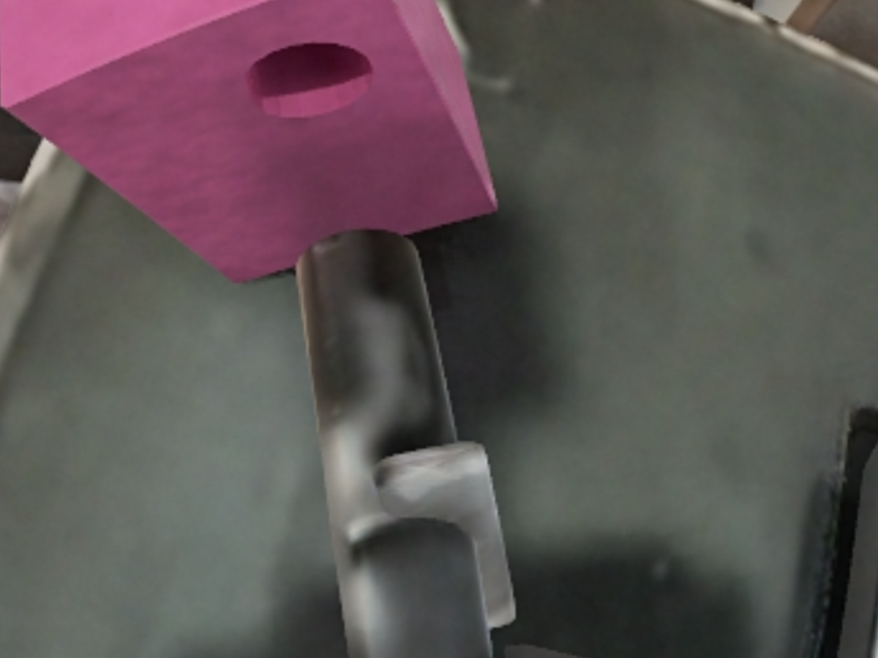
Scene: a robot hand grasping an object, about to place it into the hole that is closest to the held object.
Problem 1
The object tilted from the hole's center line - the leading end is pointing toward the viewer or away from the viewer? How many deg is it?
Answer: 10 deg away

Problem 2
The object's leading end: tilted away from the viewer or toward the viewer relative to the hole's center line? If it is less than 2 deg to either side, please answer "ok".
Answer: away

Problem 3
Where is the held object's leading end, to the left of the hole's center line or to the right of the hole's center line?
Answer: right

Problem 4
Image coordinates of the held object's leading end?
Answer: [356, 262]

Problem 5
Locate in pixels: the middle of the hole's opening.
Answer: [307, 81]

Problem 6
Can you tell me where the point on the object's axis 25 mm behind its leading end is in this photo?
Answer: [384, 430]

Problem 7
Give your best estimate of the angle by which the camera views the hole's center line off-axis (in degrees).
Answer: 55

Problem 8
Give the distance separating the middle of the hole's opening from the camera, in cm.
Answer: 15.6 cm

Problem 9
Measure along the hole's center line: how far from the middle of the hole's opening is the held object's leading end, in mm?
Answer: 29.8 mm

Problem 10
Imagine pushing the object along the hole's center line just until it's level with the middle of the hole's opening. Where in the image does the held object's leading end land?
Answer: [322, 80]
